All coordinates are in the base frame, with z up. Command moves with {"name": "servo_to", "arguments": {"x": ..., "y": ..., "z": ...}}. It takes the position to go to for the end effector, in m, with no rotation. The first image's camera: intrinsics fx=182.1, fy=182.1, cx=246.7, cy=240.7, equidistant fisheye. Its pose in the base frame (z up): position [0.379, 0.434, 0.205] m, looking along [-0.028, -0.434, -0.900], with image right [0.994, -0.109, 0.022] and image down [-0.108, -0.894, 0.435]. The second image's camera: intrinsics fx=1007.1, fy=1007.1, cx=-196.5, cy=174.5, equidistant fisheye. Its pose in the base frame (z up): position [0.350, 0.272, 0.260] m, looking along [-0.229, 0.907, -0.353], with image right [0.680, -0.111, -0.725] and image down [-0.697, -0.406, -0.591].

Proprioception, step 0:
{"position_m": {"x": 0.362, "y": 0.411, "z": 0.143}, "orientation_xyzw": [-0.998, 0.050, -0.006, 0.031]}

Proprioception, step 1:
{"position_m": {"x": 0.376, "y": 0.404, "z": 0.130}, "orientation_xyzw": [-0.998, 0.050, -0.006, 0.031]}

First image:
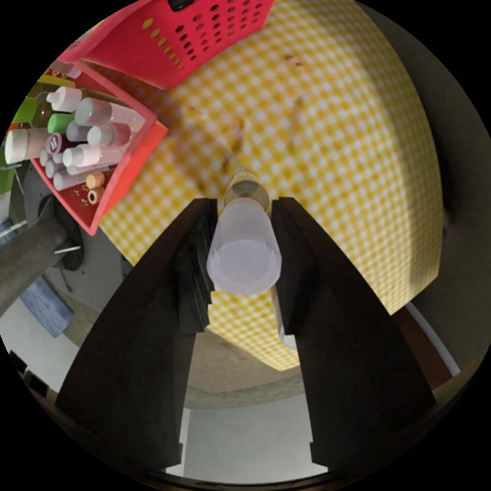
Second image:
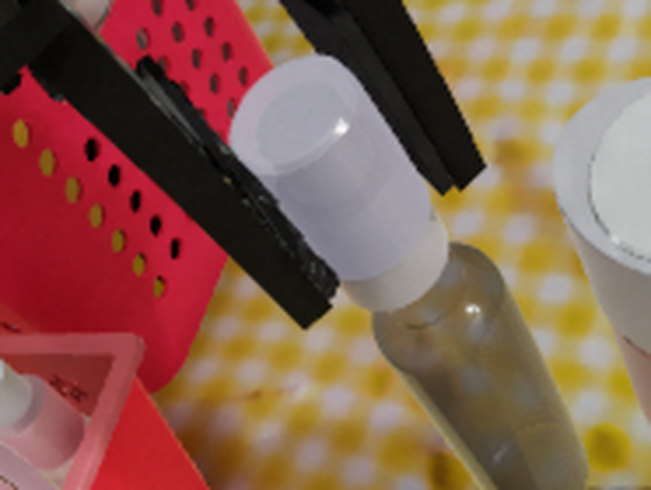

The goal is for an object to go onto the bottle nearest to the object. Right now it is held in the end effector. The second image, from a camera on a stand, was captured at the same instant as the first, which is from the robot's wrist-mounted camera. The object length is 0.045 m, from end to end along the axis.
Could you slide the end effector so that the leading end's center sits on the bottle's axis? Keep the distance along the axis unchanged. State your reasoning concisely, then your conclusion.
Now at {"x": 0.376, "y": 0.404, "z": 0.130}
Move by {"x": 0.002, "y": 0.002, "z": 0.000}
x: 0.376 + 0.002 = 0.378
y: 0.404 + 0.002 = 0.406
z: 0.130 + 0.000 = 0.130
=> {"name": "servo_to", "arguments": {"x": 0.378, "y": 0.406, "z": 0.130}}
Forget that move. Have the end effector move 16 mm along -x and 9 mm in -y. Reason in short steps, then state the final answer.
Now at {"x": 0.376, "y": 0.404, "z": 0.130}
Move by {"x": -0.016, "y": -0.009, "z": 0.000}
x: 0.376 - 0.016 = 0.360
y: 0.404 - 0.009 = 0.395
z: 0.130 + 0.000 = 0.130
=> {"name": "servo_to", "arguments": {"x": 0.360, "y": 0.395, "z": 0.130}}
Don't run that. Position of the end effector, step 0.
{"x": 0.362, "y": 0.411, "z": 0.143}
